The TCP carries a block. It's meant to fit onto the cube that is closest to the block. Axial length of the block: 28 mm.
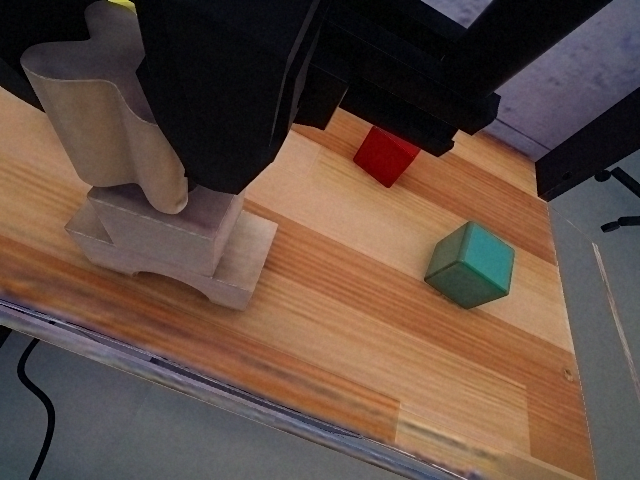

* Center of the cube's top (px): (178, 174)
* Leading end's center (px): (152, 162)
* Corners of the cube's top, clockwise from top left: (147, 116), (253, 159), (213, 241), (81, 195)
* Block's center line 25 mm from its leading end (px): (136, 72)
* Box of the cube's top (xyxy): [81, 116, 253, 241]
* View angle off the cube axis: 38 deg
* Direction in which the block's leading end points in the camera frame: [-0.35, 0.44, 0.83]
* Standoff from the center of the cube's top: 0.0025 m
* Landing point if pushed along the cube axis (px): (153, 169)
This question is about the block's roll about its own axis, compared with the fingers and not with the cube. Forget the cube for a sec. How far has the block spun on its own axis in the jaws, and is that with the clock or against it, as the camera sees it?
2 degrees against the clock
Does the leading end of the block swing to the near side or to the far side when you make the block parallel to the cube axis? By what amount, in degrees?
Near side, 1 deg
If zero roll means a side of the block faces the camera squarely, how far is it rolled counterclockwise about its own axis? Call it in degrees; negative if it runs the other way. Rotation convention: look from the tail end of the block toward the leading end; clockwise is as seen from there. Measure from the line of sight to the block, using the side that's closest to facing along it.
-33
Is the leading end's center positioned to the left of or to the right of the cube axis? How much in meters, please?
Left, 0.0056 m
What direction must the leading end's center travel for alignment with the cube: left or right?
Right
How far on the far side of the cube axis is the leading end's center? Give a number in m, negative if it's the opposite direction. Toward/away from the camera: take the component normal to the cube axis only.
0.0021
